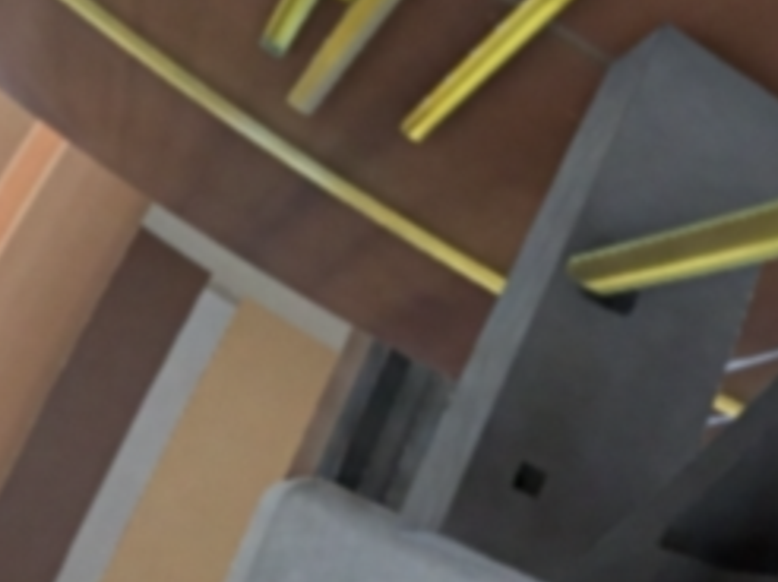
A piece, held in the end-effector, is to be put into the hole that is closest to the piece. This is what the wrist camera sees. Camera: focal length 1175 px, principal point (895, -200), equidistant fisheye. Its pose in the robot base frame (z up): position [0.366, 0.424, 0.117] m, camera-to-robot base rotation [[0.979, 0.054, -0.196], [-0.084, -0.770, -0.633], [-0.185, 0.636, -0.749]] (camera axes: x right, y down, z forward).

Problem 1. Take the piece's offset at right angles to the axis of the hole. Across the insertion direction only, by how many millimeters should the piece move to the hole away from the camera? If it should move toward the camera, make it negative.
+3.5 mm
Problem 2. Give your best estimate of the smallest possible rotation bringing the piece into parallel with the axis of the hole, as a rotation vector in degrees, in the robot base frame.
[-4, 3, 4]
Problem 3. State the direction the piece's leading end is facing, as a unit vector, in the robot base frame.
[-0.74, -0.67, -0.09]
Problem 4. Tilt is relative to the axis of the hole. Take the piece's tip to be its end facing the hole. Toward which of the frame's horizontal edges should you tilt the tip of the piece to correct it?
Toward the bottom edge
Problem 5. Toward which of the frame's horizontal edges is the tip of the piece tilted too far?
Toward the top edge
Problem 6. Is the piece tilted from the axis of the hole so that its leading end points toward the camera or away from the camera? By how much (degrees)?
Away, 1.5°
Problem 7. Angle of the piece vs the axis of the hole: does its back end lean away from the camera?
No
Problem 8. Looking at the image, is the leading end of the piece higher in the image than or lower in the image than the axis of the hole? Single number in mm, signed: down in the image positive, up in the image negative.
-4.3
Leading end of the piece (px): (588, 275)
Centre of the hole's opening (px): (608, 290)
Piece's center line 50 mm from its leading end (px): (723, 244)
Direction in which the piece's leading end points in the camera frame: [-0.65, 0.42, 0.63]
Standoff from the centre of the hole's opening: 1.6 mm
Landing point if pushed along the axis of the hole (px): (585, 277)
